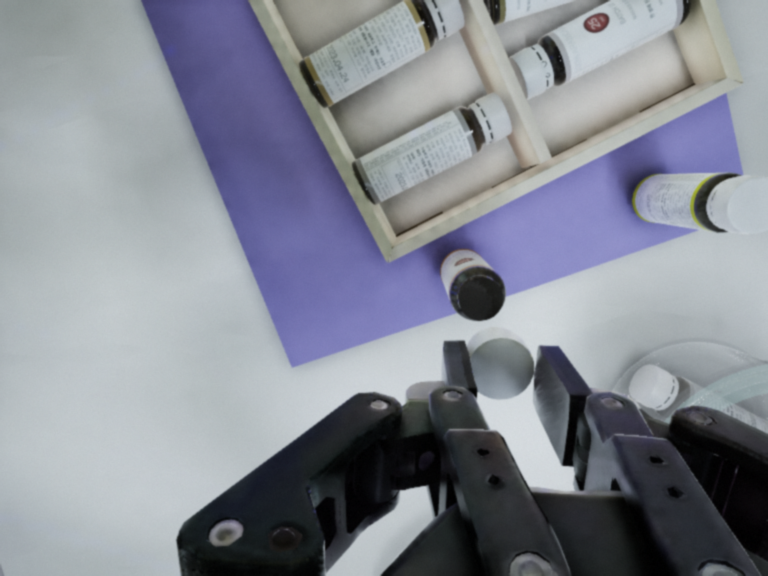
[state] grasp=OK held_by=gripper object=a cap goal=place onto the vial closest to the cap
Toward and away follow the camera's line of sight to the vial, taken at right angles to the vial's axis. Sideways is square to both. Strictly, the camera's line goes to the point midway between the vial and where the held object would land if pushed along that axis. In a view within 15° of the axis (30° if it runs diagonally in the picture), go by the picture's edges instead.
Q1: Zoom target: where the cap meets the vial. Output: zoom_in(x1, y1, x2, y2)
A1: zoom_in(390, 260, 570, 440)
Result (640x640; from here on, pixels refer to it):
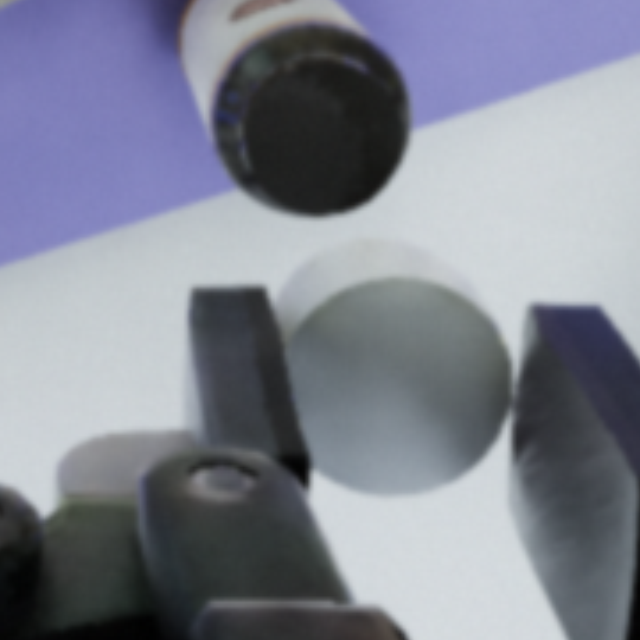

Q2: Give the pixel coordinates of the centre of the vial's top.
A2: (324, 139)

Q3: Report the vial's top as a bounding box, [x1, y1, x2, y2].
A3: [245, 63, 403, 215]

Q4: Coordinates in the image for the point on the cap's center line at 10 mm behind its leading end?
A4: (388, 375)

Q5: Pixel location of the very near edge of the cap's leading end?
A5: (321, 249)

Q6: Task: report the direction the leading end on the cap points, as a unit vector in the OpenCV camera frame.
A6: [0.07, -0.20, 0.98]

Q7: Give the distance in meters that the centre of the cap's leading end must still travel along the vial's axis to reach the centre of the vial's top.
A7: 0.035 m

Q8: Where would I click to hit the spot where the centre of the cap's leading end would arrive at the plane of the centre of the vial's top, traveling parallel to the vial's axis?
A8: (319, 236)

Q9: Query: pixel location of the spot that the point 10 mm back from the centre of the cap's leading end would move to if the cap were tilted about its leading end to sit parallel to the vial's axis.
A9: (391, 376)

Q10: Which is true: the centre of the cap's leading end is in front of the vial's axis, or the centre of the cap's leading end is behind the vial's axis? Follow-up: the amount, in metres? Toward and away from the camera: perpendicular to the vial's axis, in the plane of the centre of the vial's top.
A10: 0.010 m behind

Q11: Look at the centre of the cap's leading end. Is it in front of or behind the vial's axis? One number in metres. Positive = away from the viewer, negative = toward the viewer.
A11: 0.010
